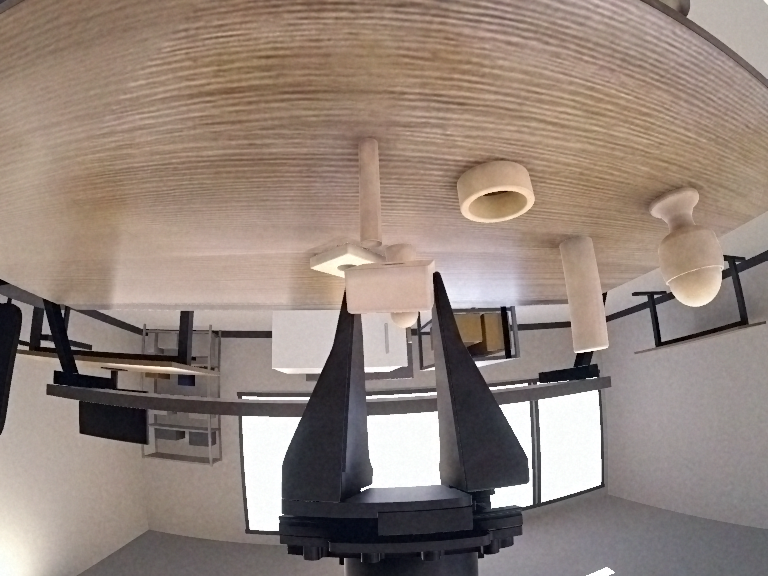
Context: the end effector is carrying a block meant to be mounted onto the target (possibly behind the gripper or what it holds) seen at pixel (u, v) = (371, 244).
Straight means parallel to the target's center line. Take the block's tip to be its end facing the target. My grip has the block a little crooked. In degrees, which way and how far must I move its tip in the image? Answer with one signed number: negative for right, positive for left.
-2°

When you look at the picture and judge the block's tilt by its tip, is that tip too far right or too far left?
The tip is too far left.

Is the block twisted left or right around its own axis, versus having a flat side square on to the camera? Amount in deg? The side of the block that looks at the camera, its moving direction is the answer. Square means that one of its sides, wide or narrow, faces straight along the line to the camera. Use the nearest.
left, 10°

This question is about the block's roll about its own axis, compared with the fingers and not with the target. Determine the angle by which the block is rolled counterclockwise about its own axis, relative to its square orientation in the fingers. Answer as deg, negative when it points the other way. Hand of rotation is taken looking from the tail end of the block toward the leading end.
9

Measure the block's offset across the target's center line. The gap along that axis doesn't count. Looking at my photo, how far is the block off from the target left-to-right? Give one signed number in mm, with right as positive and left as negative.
+7.7 mm

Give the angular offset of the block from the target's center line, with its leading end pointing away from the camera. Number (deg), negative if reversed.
-23

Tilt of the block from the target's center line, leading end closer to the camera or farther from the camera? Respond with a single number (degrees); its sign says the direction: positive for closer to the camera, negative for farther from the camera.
23

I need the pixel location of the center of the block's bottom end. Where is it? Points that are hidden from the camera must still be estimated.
(392, 264)

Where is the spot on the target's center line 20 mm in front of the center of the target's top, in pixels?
(373, 294)

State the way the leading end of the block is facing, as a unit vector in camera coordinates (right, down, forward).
[-0.07, -0.99, -0.13]

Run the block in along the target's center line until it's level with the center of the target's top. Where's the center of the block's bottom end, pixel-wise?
(391, 241)

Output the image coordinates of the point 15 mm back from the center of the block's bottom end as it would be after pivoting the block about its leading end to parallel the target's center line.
(394, 303)
